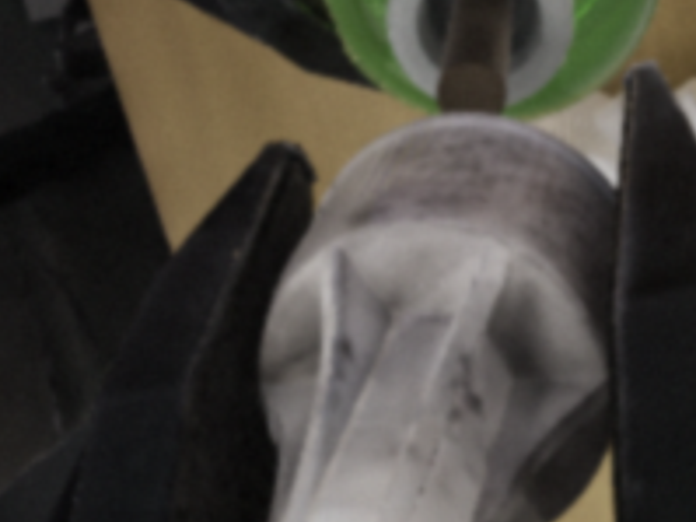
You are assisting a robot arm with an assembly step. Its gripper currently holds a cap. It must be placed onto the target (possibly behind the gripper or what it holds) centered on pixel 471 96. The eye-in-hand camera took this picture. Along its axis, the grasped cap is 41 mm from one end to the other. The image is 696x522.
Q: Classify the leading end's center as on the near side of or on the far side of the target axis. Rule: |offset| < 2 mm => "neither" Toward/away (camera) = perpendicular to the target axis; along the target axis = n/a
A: far side

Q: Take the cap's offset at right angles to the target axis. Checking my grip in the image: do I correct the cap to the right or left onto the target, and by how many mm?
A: Left, 2 mm

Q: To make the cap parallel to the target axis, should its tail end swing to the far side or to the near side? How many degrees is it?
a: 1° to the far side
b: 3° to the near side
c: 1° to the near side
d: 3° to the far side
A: b

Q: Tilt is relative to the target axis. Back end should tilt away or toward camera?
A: toward

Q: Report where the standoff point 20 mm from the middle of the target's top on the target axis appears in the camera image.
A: (462, 177)

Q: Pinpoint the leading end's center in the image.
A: (476, 275)

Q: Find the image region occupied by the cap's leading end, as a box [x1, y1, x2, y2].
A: [309, 112, 647, 432]

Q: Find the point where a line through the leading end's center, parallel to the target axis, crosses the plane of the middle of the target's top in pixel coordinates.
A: (487, 139)

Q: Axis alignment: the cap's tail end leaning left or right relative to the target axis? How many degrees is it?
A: left, 8°

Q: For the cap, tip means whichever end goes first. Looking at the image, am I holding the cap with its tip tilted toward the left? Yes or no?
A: No

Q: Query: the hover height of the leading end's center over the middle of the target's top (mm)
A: 29 mm

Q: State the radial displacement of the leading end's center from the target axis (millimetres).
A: 5 mm
